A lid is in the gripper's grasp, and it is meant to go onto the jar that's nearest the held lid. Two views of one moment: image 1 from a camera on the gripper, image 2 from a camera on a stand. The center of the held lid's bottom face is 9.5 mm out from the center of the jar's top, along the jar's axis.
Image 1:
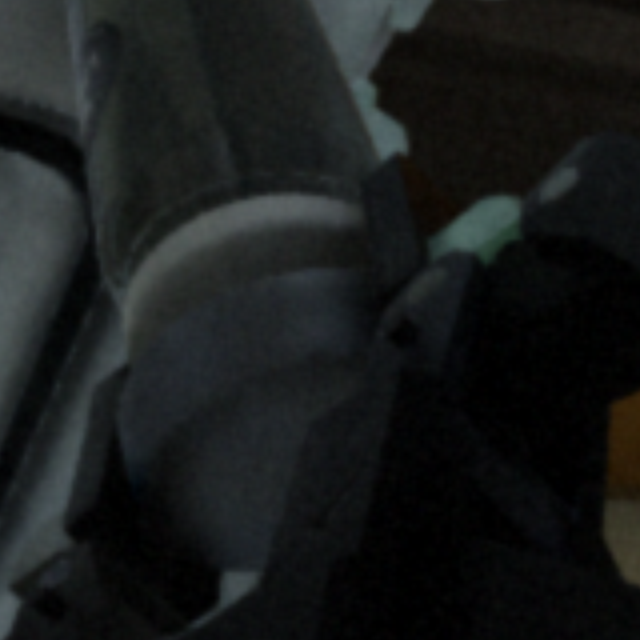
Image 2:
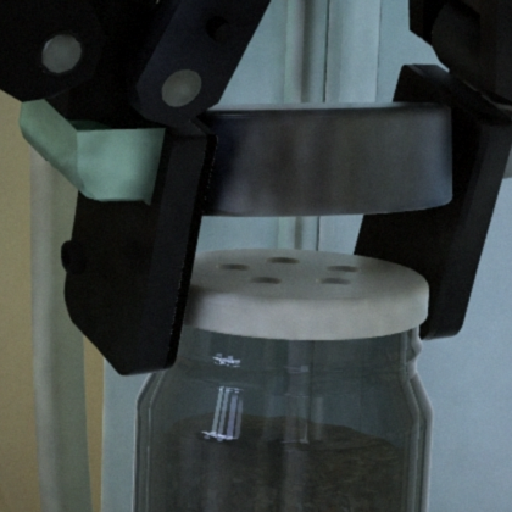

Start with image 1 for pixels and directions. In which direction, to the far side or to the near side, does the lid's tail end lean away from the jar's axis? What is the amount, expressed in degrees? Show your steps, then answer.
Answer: If it were straight, the lid would be seen about 47° from end-on
It's seen about 52° from end-on
Its tail end leans 52 - 47 = 5° to the far side, so its leading end points to the near side
Answer: far side, 5°
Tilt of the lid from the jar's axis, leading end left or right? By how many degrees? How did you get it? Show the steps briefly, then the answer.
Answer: Leading end at (286, 388)
10 mm back along its center line: (308, 448)
If it were straight, that would be at (302, 445)
The difference has a component of 4.8 px right
At about 8.28 px/mm, that's 4.8 / 8.28 = 0.6 mm
Its tail end leans asin(0.6 / 10) = 3° that way, so its leading end points left
Answer: left, 3°
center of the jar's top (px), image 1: (276, 336)
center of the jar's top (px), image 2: (291, 271)
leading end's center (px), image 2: (298, 205)
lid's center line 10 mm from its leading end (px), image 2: (296, 134)
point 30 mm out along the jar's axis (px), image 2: (300, 59)
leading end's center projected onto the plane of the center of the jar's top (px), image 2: (295, 271)
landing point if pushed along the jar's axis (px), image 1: (272, 337)
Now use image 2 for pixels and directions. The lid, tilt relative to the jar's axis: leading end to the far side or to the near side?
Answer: near side
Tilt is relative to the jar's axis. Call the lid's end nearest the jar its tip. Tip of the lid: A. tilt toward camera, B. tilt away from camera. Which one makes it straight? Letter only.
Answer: B
